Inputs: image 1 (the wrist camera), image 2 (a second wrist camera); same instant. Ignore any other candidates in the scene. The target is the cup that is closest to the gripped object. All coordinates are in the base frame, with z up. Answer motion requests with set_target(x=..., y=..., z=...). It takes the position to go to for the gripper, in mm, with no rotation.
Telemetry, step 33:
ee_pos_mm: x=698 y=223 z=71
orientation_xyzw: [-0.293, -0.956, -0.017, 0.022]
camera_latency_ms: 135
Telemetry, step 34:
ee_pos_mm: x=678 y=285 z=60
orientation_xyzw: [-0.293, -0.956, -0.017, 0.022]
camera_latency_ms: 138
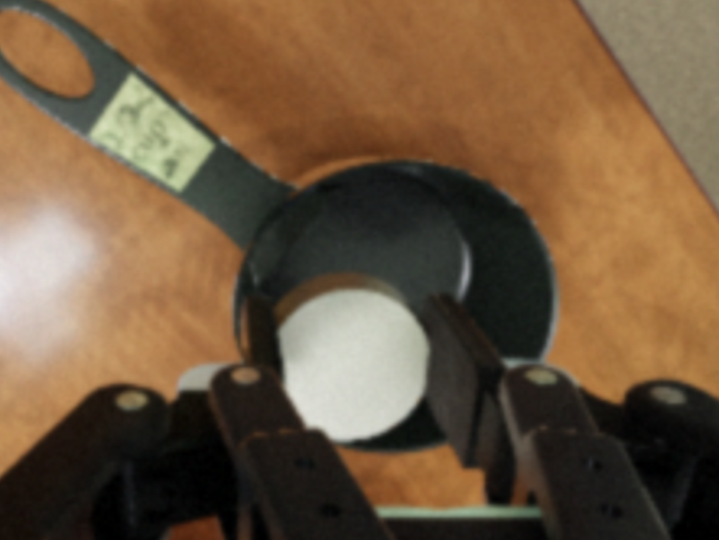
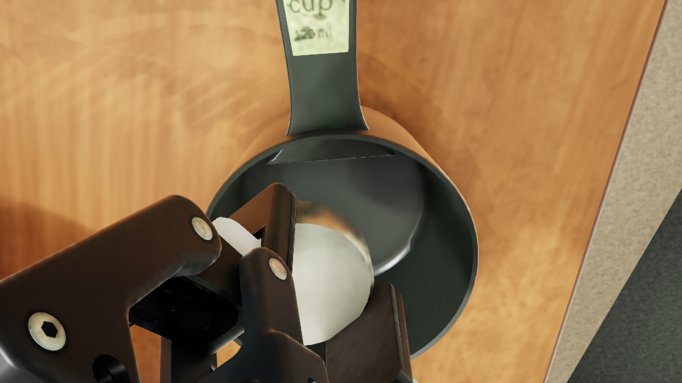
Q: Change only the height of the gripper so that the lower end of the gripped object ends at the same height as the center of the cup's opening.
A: set_target(x=678, y=285, z=42)
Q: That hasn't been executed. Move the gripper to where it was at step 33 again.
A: set_target(x=698, y=223, z=71)
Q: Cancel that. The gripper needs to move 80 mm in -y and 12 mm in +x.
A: set_target(x=690, y=205, z=60)
